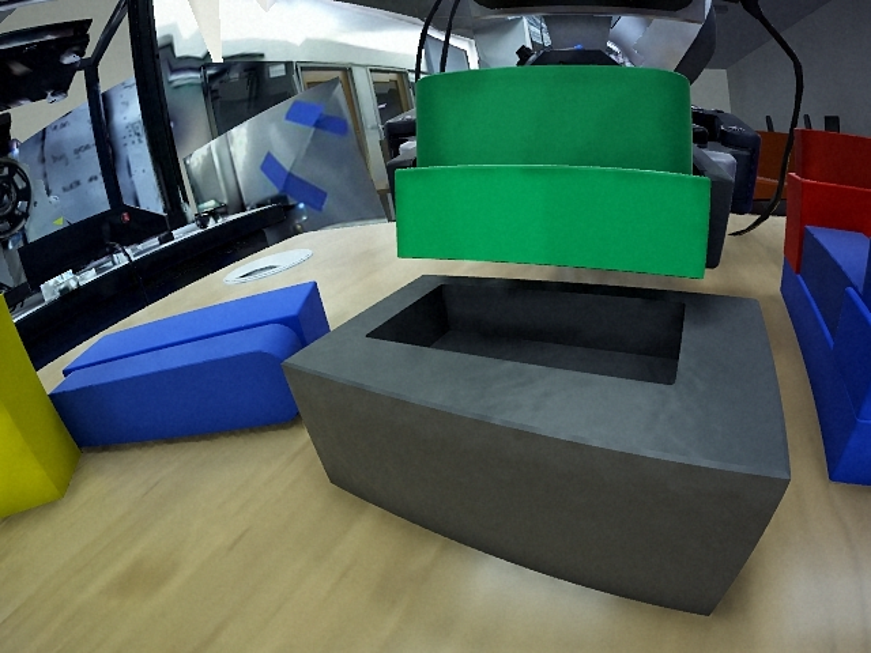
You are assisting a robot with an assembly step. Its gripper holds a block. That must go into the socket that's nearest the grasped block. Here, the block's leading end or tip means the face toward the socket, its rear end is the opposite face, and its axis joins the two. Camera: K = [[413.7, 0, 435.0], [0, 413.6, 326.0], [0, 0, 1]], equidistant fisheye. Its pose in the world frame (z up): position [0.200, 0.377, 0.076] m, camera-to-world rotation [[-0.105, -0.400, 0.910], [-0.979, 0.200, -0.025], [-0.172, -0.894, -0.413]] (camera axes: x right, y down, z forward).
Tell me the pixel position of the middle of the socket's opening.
[526, 319]

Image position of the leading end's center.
[552, 255]

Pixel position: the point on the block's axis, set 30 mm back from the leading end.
[553, 123]

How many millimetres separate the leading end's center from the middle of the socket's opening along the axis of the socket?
9.9 mm

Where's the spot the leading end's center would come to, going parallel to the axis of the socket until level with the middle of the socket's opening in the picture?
[555, 295]

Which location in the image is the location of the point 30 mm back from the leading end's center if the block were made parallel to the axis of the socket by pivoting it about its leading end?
[536, 121]

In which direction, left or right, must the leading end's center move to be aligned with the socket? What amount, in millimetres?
left, 6.8 mm

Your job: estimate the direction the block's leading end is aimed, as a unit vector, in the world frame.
[-0.11, 0.17, -0.98]

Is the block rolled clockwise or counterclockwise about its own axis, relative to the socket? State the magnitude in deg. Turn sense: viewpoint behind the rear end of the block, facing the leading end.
counterclockwise, 13.0°

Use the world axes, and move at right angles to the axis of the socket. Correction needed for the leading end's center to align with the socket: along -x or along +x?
-x

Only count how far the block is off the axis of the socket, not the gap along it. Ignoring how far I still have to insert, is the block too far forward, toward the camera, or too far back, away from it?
It's too far back.

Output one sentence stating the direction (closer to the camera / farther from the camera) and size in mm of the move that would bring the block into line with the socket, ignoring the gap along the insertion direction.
Move it 12.3 mm closer to the camera.

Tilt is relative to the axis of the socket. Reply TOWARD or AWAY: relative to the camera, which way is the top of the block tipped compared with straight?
AWAY

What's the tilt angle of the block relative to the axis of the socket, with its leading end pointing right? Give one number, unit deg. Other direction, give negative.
-7.2

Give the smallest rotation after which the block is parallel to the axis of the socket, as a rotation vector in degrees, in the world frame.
[-10, -6, 0]
